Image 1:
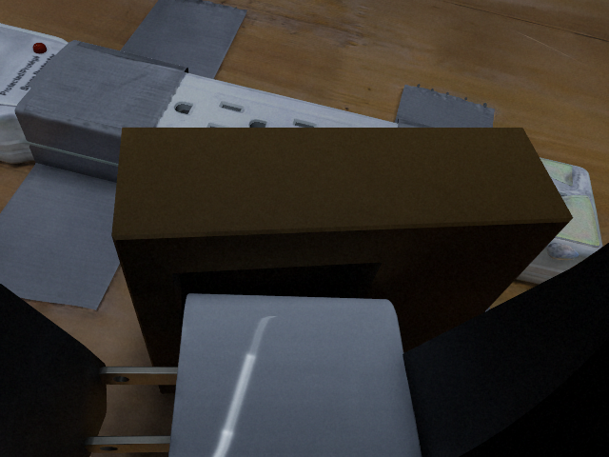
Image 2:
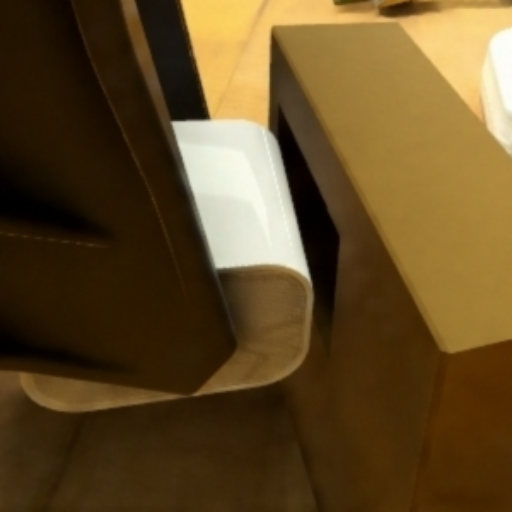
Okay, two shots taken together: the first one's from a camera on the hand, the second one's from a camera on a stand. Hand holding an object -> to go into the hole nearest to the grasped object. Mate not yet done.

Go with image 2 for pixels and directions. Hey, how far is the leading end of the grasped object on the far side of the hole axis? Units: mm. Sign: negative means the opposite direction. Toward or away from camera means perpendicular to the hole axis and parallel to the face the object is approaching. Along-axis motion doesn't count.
0
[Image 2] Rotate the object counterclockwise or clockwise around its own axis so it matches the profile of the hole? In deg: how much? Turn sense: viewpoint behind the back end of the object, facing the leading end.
0.9° counterclockwise
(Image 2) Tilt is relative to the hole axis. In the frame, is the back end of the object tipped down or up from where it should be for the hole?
up
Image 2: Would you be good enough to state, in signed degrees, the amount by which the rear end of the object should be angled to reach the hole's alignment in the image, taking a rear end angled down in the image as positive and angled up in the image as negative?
+4.1°
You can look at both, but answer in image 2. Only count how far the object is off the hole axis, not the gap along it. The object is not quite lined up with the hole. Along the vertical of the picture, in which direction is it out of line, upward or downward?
Downward
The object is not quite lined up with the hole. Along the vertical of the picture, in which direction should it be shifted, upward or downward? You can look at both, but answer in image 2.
Upward
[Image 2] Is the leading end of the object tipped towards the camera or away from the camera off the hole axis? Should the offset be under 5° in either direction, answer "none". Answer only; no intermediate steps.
none
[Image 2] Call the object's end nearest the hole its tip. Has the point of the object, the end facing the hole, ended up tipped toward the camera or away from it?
Toward the camera
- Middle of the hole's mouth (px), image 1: (275, 300)
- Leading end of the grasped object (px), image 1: (285, 312)
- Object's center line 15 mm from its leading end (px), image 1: (286, 378)
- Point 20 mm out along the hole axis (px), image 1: (286, 390)
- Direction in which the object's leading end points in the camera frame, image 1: [-0.05, -0.80, 0.59]
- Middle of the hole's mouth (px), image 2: (302, 223)
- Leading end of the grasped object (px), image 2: (293, 240)
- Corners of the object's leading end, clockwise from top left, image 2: (280, 133), (315, 277), (307, 365), (276, 213)
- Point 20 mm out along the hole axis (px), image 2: (188, 239)
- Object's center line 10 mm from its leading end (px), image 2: (236, 245)
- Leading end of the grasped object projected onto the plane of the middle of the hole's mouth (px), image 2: (304, 238)
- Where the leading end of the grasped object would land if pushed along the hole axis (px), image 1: (283, 303)
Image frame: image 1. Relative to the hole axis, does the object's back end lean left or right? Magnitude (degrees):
5.3° left
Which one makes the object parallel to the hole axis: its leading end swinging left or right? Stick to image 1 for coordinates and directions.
Left
